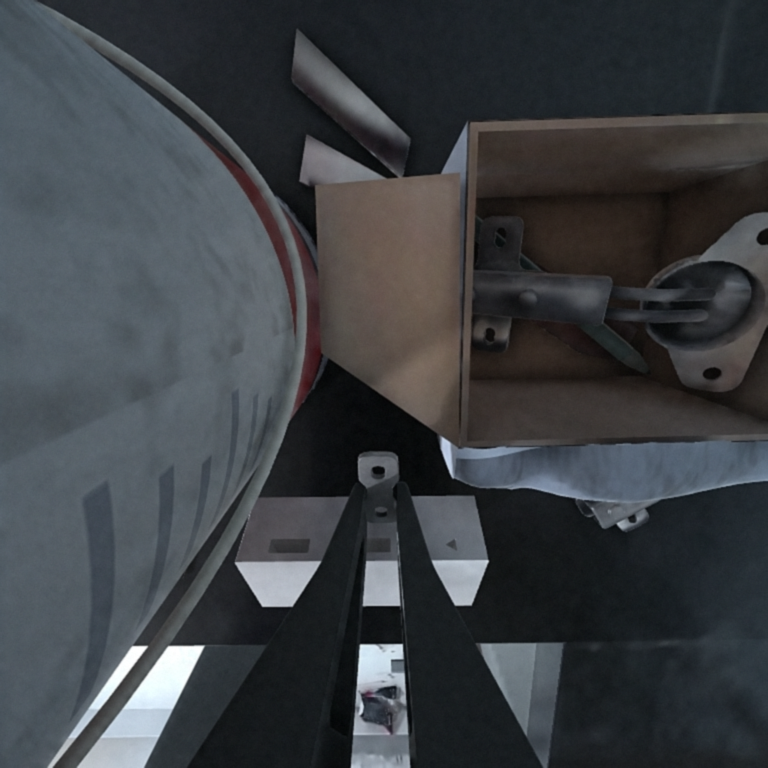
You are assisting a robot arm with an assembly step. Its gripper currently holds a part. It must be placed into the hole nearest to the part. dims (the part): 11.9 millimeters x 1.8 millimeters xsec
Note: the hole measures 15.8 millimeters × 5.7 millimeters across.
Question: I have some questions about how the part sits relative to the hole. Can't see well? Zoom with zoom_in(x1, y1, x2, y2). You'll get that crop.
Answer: zoom_in(290, 420, 470, 600)
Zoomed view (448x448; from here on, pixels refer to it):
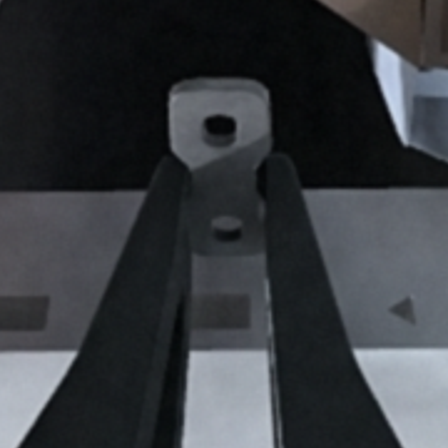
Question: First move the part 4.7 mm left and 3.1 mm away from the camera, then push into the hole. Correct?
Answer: No. Tilt the part's back end 2.6 deg away from the camera, pivoting on its leading end. Then make that move, and slide it straight in.
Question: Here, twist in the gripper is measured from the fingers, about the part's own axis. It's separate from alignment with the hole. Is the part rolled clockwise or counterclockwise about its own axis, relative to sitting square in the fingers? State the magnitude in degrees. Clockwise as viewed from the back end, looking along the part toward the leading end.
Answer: counterclockwise, 0.5 deg
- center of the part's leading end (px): (228, 252)
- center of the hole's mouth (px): (201, 311)
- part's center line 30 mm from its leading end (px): (220, 130)
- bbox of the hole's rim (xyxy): [150, 294, 251, 330]
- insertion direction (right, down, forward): [0.01, 0.77, 0.64]
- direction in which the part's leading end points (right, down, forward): [0.03, 0.74, 0.68]
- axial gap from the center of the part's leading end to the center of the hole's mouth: 23.2 mm
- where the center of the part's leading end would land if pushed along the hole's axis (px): (231, 329)
